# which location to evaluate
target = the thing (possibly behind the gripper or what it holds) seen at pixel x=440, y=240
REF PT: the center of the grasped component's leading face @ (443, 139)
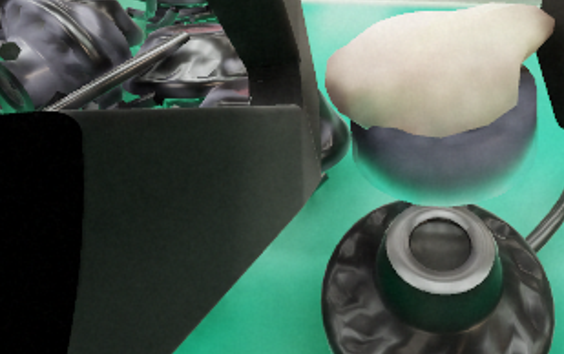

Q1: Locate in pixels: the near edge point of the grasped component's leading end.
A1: (436, 207)

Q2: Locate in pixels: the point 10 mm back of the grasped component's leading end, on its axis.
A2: (440, 75)

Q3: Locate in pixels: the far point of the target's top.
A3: (443, 197)

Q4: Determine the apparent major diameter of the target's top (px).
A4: 114

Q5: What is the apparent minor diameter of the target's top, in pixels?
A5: 94

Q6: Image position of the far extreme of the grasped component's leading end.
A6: (447, 92)

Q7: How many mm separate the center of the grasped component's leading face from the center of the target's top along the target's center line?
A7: 22.9 mm

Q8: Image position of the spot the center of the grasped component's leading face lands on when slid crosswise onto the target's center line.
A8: (450, 131)

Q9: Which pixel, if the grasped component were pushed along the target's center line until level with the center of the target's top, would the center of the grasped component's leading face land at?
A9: (434, 249)

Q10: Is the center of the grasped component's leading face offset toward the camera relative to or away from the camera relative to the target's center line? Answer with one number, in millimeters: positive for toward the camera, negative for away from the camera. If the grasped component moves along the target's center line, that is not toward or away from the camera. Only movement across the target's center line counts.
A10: 1.9

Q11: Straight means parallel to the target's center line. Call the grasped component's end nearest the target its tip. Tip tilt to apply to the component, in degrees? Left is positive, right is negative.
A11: +6°

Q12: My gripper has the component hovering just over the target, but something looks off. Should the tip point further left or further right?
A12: Further left.

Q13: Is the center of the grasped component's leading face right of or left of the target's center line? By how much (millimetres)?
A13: 0.9 mm left

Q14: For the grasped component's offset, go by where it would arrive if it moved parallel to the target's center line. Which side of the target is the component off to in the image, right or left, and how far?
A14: Left, 0.9 mm
